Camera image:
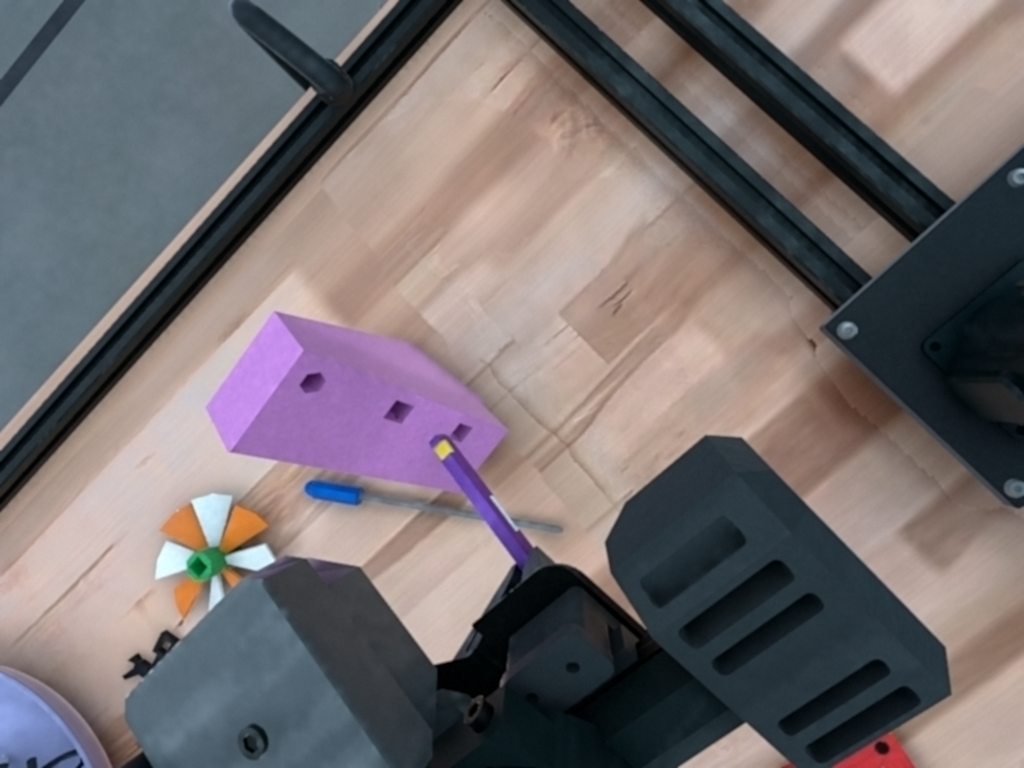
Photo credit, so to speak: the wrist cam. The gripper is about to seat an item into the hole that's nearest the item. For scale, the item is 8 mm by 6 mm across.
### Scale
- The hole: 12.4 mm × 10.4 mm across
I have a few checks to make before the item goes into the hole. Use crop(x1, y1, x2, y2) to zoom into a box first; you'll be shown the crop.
crop(310, 350, 470, 510)
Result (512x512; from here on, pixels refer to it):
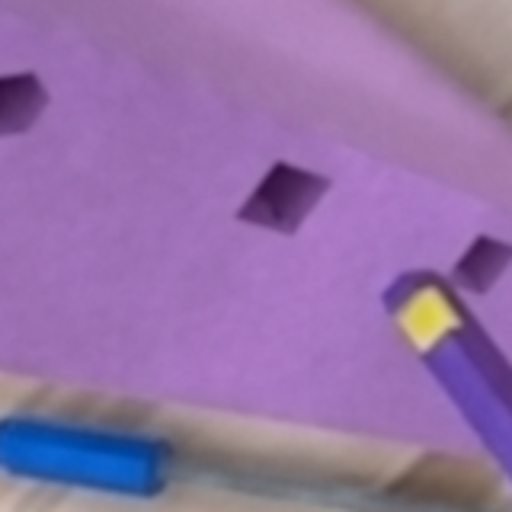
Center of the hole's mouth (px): (284, 198)
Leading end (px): (404, 279)
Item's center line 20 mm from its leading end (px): (494, 399)
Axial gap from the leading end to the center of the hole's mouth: 26.7 mm
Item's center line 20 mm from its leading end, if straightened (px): (491, 379)
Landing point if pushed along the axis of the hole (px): (301, 161)
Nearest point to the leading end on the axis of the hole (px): (385, 318)

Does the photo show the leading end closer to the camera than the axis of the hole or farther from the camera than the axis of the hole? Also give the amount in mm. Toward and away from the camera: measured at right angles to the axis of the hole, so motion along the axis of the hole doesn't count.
Closer, 4.0 mm

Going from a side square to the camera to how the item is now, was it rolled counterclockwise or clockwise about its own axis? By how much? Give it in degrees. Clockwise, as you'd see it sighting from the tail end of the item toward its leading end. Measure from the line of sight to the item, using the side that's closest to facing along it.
Counterclockwise, 30°

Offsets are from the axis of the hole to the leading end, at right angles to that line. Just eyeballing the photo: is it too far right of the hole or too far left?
It's too far right.

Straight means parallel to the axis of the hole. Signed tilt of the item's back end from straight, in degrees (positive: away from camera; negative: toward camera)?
+17°
